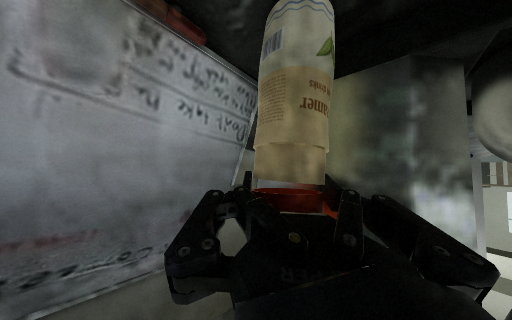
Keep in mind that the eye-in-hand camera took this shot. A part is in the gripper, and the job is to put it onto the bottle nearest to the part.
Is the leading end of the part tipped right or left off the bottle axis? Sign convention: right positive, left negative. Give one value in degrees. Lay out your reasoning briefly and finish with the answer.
Leading end at (285, 190)
20 mm back along its center line: (285, 209)
If it were straight, that would be at (284, 209)
The difference has a component of 1.2 px right
At about 0.97 px/mm, that's 1.2 / 0.97 = 1.2 mm
Its rear end leans asin(1.2 / 20) = 3° that way, so its leading end points left
Answer: -3
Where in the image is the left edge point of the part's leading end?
(251, 188)
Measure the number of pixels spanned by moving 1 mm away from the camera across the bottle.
0.0
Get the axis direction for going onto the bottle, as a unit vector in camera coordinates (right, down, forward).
[0.08, -0.99, 0.09]
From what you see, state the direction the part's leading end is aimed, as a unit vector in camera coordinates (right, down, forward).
[0.02, -0.99, 0.11]
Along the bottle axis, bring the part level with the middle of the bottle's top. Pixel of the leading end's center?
(286, 180)
